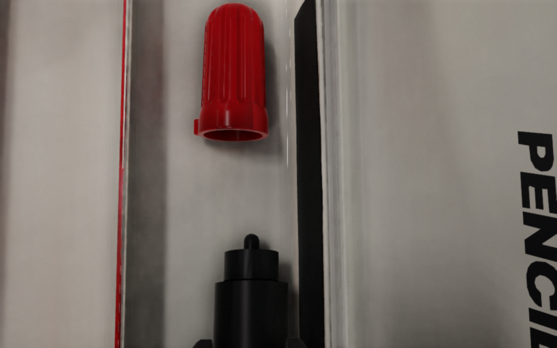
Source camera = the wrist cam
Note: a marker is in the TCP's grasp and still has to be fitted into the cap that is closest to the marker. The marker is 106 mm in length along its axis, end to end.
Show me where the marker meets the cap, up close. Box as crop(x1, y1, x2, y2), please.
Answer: crop(110, 38, 420, 348)
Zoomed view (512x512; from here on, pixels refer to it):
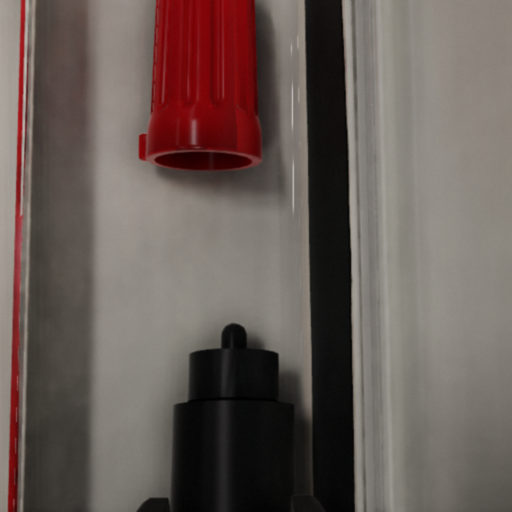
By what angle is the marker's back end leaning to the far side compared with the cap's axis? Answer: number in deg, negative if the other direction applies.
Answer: -12
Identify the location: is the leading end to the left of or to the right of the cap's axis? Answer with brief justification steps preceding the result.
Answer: Leading end at [234, 323], cap at [203, 161]
Gap along the axis ≈ 24.9 mm
Pushed straight in, it lands at [235, 164]
Its miss has a component of 31.3 px right
Scale that way ≈ 6.41 px/mm
Offset = 31.3 / 6.41 = 4.9 mm
So: right
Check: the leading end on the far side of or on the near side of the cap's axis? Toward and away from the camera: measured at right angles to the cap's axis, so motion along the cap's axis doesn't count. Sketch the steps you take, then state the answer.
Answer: Leading end at [234, 323], cap at [203, 161]
Gap along the axis ≈ 24.9 mm
Pushed straight in, it lands at [235, 164]
Its miss has a component of 2.5 px to the far side
Scale that way ≈ 1.19 px/mm
Offset = 2.5 / 1.19 = 2.1 mm
So: far side
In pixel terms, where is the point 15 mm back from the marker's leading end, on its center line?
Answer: [233, 422]
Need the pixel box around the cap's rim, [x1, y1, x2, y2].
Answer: [154, 151, 251, 169]
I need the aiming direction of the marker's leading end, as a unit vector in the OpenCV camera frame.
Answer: [-0.01, -0.95, 0.31]
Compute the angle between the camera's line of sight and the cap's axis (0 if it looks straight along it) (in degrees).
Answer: 79
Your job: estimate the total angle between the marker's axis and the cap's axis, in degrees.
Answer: 12
